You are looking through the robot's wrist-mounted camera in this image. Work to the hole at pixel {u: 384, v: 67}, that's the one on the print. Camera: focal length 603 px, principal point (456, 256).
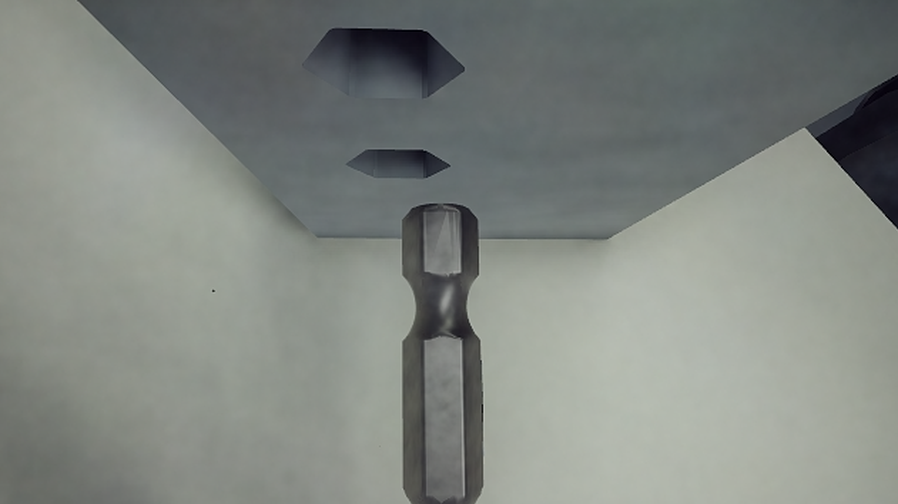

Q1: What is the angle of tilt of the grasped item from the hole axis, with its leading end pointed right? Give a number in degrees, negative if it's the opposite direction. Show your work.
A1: Leading end at (440, 209)
20 mm back along its center line: (442, 429)
If it were straight, that would be at (439, 429)
The difference has a component of 2.8 px right
At about 11.25 px/mm, that's 2.8 / 11.25 = 0.2 mm
Its rear end leans asin(0.2 / 20) = 1° that way, so its leading end points left
Answer: -1

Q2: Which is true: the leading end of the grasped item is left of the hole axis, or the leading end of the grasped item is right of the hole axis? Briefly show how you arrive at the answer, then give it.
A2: Leading end at (440, 209), hole at (384, 67)
Gap along the axis ≈ 9.3 mm
Pushed straight in, it lands at (440, 114)
Its miss has a component of 55.7 px right
Scale that way ≈ 11.42 px/mm
Offset = 55.7 / 11.42 = 4.9 mm
Answer: right

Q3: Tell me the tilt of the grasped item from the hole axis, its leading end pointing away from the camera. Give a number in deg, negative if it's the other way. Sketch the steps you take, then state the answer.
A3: If it were straight, the grasped item would be seen about 77° from end-on
It's seen about 77° from end-on
Its rear end leans 77 - 77 = 0°
Answer: 0

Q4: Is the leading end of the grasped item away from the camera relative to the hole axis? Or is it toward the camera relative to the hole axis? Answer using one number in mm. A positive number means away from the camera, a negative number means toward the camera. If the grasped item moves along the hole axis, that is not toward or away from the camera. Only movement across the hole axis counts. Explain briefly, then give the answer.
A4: Leading end at (440, 209), hole at (384, 67)
Gap along the axis ≈ 9.3 mm
Pushed straight in, it lands at (440, 114)
Its miss has a component of 44.4 px away from the camera
Scale that way ≈ 4.67 px/mm
Offset = 44.4 / 4.67 = 9.5 mm
Answer: +9.5

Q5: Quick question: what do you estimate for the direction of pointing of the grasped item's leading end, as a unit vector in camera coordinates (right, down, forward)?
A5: [-0.02, -0.99, 0.15]

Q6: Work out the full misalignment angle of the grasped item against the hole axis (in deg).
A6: 1
